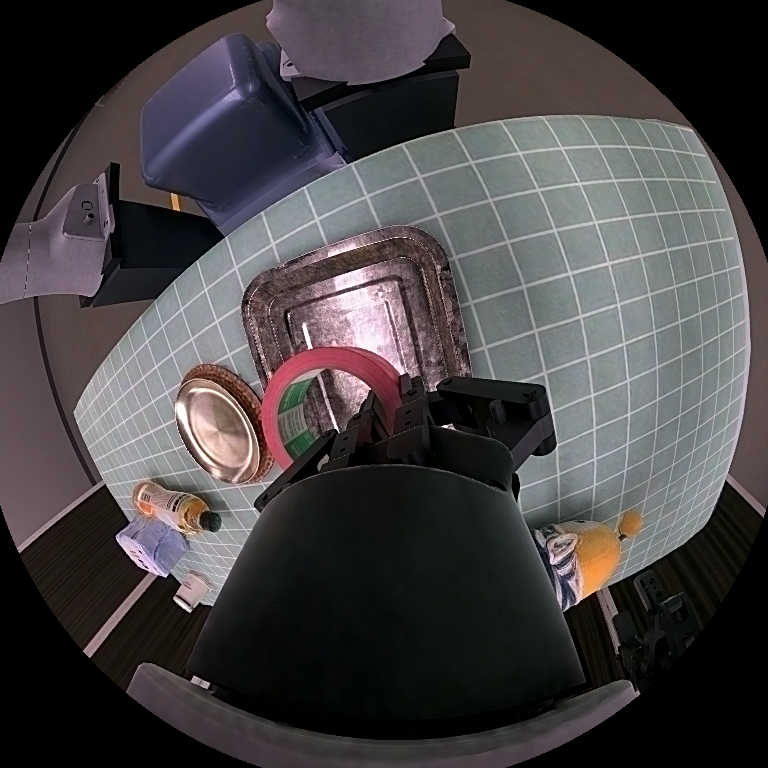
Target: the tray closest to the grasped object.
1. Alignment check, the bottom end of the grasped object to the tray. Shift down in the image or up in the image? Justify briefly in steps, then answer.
Leading end at (347, 412), tray at (361, 397)
Gap along the axis ≈ 22.6 mm
Pushed straight in, it lands at (355, 402)
Its miss has a component of 5.2 px down in the image
Scale that way ≈ 1.11 px/mm
Offset = 5.2 / 1.11 = 4.7 mm
So: Up
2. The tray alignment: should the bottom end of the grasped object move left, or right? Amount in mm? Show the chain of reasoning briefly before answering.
Leading end at (347, 412), tray at (361, 397)
Gap along the axis ≈ 22.6 mm
Pushed straight in, it lands at (355, 402)
Its miss has a component of 6.6 px left
Scale that way ≈ 1.15 px/mm
Offset = 6.6 / 1.15 = 5.7 mm
So: 5.7 mm right
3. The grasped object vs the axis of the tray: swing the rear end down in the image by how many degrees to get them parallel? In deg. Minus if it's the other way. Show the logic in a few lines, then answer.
Leading end at (347, 412)
30 mm back along its center line: (335, 423)
If it were straight, that would be at (335, 429)
The difference has a component of 6.4 px up in the image
At about 1.33 px/mm, that's 6.4 / 1.33 = 4.8 mm
Its rear end leans asin(4.8 / 30) = 9° that way, so its leading end points down in the image
So: 9
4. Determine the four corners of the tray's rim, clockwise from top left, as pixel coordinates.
(243, 293), (426, 230), (477, 492), (321, 508)
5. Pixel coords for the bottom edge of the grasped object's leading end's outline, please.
(348, 472)
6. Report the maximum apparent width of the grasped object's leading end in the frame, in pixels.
130
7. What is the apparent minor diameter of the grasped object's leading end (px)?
120
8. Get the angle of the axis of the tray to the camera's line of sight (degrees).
24
